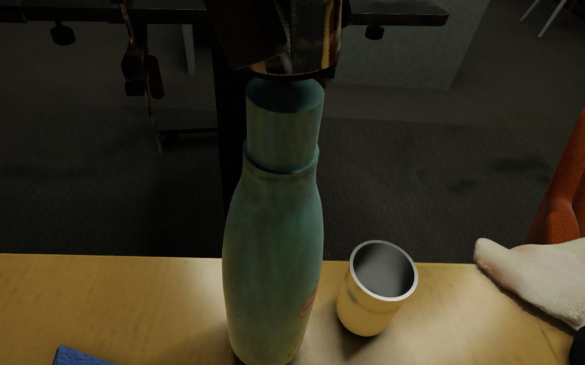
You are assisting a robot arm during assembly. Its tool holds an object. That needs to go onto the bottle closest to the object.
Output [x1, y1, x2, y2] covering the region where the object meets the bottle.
[230, 0, 400, 170]
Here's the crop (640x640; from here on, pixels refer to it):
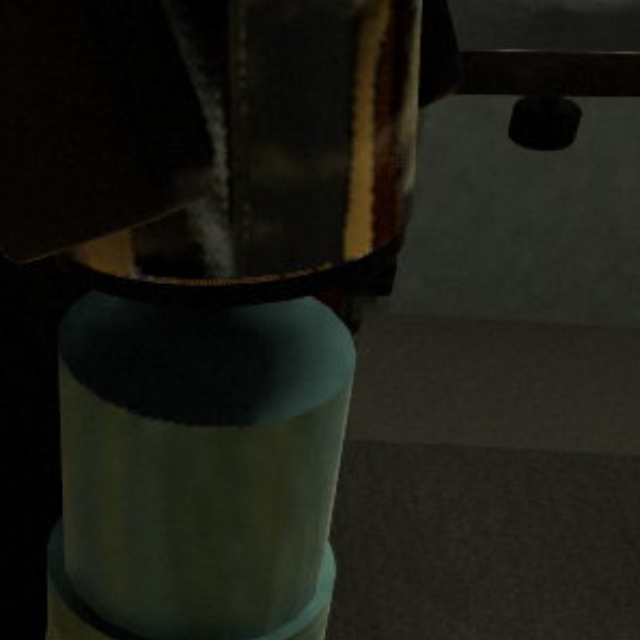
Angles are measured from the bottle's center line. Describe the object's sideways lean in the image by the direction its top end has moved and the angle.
Left, 8°
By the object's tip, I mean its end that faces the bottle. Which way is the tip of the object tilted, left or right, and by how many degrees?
Right, 8 degrees
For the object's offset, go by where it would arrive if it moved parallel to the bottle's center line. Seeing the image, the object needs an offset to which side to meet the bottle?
The left
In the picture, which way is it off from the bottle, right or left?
right
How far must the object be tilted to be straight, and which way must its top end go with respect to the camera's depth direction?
6 degrees, top end toward the camera
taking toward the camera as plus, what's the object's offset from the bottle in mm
-2.4 mm
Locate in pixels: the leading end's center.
[229, 237]
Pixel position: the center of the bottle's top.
[207, 339]
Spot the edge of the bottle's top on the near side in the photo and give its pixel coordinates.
[199, 426]
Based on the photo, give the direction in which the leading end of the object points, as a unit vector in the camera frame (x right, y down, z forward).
[0.06, 0.77, 0.64]
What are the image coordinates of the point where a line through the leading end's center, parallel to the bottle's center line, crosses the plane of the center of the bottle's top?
[221, 328]
